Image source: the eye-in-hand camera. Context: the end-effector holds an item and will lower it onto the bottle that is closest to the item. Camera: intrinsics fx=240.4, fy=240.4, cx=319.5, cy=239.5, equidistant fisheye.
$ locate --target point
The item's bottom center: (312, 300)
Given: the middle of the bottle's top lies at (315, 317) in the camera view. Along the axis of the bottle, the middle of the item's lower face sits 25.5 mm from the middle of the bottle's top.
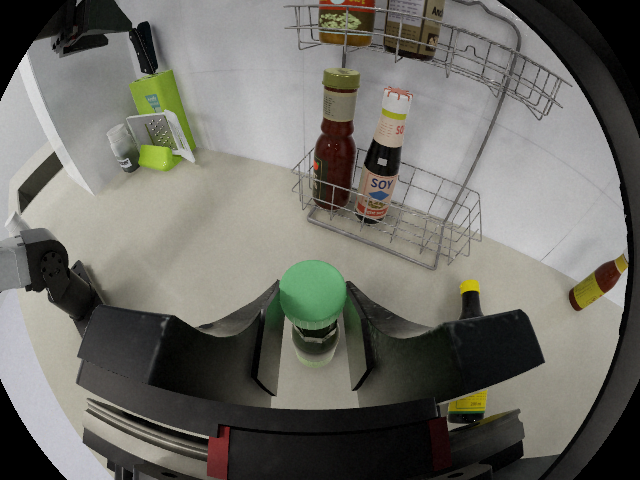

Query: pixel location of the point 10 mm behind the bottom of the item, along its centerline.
(312, 293)
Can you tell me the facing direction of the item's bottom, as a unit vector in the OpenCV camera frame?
[-0.03, 0.58, 0.82]
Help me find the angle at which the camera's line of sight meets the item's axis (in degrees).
21
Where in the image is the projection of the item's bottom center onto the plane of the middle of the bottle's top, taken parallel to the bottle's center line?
(312, 314)
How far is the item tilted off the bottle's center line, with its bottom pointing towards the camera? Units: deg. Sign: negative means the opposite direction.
-2
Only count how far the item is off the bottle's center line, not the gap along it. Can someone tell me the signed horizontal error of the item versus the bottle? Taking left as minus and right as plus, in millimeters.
-2.2 mm
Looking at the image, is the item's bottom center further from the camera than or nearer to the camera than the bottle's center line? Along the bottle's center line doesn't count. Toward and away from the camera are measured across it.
further
